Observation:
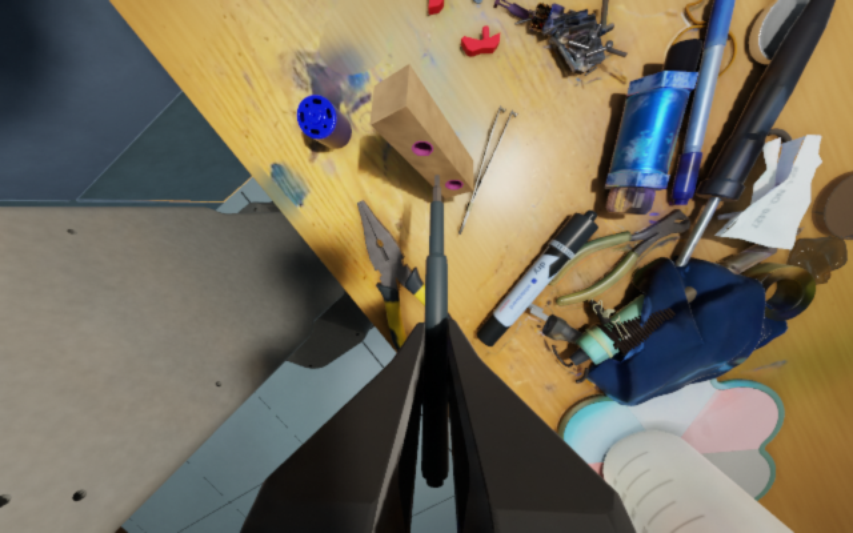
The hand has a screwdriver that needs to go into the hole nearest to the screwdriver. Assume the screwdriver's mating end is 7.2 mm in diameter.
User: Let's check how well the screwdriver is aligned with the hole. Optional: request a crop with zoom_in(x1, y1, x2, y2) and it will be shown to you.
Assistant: zoom_in(360, 100, 500, 240)
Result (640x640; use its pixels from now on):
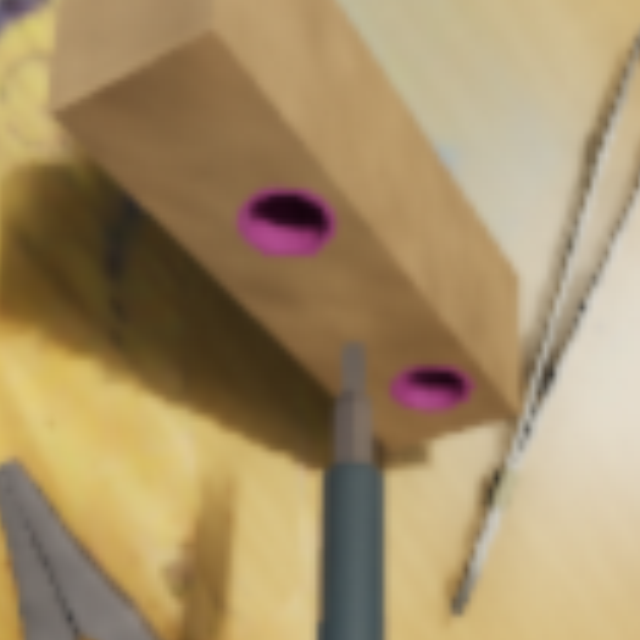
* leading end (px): [354, 343]
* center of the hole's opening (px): [286, 223]
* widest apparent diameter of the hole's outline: 83 px
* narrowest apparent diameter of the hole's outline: 58 px
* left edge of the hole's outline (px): [245, 221]
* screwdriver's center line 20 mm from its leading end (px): [352, 496]
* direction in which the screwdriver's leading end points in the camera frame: [0.02, -0.95, 0.31]
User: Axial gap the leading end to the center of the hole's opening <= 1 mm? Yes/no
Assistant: no
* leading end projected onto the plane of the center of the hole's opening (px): [357, 258]
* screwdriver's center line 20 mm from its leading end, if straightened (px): [348, 499]
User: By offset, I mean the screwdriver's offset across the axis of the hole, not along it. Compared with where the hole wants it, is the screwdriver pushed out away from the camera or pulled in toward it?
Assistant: Pushed out
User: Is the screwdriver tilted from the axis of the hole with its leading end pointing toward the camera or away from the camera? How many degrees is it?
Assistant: 2° away
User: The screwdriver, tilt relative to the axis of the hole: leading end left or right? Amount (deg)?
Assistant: 1° left
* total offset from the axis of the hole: 9.9 mm
